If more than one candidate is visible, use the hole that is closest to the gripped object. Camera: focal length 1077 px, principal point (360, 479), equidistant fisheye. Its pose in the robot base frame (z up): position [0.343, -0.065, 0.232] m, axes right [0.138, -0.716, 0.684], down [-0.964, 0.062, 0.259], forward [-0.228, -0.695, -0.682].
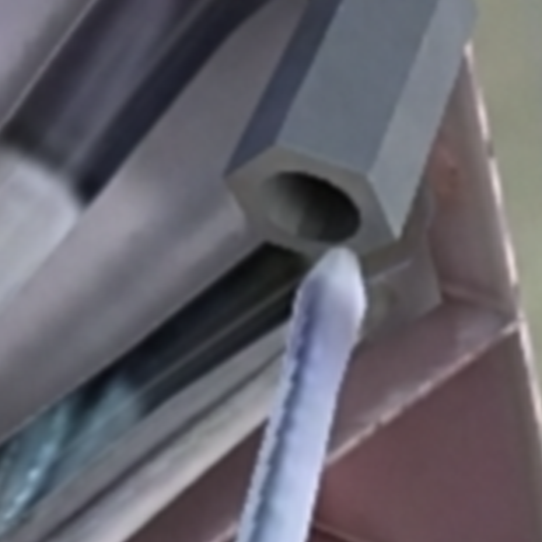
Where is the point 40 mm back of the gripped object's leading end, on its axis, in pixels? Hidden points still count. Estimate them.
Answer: (278, 506)

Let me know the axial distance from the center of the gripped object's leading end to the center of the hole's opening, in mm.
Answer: 3 mm

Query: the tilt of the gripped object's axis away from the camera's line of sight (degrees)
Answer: 42.9 deg

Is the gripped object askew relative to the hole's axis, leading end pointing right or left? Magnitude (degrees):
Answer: Left, 3.9 deg

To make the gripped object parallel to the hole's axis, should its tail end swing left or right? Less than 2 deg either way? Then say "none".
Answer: Left

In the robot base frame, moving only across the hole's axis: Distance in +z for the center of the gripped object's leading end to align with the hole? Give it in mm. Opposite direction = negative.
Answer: -2

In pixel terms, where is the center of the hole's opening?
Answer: (309, 208)

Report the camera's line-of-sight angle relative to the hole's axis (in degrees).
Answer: 54.2 deg

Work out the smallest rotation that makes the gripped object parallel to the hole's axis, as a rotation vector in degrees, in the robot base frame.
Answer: [-5, -11, 6]

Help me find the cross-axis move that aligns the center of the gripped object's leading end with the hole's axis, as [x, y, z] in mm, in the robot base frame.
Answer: [3.4, 6.1, -1.8]

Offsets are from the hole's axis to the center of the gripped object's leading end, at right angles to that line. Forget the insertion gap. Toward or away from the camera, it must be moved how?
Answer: Toward the camera

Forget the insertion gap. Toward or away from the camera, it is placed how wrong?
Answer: Too far away from the camera

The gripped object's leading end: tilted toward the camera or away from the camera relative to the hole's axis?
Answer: Away

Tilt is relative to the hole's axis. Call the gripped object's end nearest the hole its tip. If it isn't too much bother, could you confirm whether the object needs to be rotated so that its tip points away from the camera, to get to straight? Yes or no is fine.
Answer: No

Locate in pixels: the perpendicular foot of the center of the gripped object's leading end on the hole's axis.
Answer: (301, 226)

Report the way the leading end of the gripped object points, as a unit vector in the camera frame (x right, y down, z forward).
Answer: [0.16, -0.79, 0.59]

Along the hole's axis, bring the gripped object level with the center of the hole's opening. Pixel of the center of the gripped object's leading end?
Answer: (349, 239)

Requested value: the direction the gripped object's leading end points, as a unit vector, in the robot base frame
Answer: [0.65, -0.57, -0.50]

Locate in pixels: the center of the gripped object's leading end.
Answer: (342, 258)
